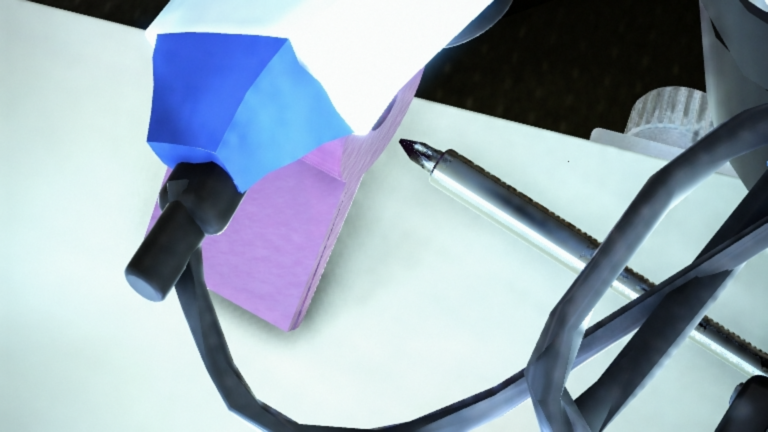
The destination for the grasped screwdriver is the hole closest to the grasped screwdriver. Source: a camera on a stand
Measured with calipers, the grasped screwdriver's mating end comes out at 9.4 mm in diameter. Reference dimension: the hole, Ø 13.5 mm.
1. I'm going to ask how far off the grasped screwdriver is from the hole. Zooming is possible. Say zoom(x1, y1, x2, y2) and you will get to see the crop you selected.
zoom(280, 0, 530, 250)
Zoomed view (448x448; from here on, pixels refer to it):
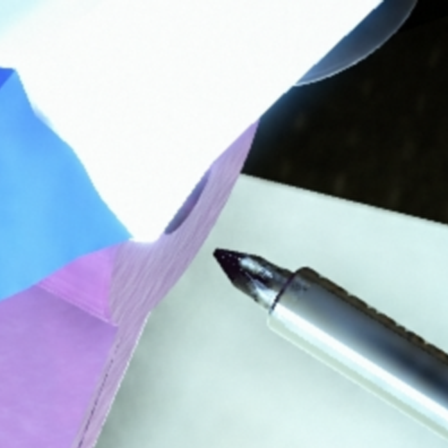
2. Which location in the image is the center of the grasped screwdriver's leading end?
(215, 251)
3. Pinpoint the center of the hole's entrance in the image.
(189, 187)
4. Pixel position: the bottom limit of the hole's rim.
(165, 234)
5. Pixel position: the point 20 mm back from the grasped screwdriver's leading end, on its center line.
(343, 331)
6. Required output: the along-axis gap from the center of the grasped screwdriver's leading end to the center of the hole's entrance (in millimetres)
6
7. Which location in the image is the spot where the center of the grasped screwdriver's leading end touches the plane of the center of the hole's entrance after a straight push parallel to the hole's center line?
(175, 230)
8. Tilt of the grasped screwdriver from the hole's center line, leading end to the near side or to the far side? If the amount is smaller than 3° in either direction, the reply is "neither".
neither
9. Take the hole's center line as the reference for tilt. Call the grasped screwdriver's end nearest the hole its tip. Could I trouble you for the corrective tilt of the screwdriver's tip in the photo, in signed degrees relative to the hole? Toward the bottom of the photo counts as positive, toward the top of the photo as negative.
+5°
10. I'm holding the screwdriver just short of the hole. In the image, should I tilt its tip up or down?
Down
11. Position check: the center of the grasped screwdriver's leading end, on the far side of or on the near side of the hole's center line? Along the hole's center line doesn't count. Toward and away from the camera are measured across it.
far side
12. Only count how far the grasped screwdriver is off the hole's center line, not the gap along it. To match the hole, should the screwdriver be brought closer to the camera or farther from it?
Closer
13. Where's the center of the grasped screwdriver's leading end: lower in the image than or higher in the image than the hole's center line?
lower
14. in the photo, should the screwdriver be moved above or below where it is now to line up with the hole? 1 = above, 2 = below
1
